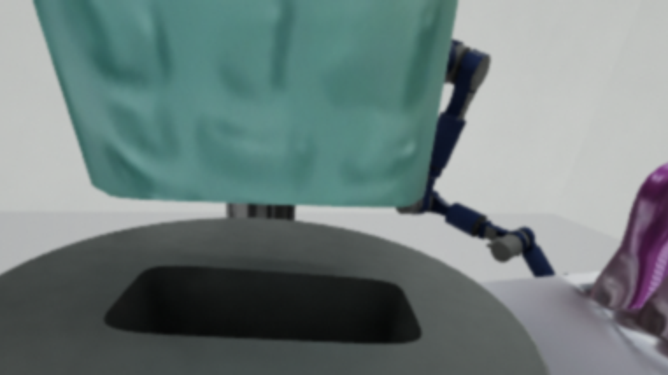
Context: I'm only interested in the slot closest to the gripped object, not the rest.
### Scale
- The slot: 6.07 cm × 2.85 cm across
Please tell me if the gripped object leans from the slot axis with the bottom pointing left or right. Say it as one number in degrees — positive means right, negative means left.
4
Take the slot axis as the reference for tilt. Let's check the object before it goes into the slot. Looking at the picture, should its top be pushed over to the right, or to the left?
Right
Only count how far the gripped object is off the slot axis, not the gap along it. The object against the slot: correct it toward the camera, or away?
toward the camera
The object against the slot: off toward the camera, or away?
away
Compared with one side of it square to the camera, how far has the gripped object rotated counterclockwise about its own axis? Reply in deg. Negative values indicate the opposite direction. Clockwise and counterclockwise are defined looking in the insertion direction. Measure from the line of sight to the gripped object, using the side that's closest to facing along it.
-6
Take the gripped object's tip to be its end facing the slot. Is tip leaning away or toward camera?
away
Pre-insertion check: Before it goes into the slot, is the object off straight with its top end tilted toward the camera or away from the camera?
Its top end is tilted 2° toward the camera.
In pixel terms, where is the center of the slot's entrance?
(276, 300)
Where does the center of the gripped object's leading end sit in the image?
(270, 184)
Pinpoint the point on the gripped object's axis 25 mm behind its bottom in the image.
(262, 32)
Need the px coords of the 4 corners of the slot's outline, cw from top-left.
(149, 262), (399, 280), (429, 347), (89, 331)
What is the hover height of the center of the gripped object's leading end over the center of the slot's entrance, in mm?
21.7 mm
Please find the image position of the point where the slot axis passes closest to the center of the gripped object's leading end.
(278, 198)
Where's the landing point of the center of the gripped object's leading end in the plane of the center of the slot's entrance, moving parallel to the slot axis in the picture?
(269, 279)
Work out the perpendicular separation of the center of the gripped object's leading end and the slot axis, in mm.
9.9 mm
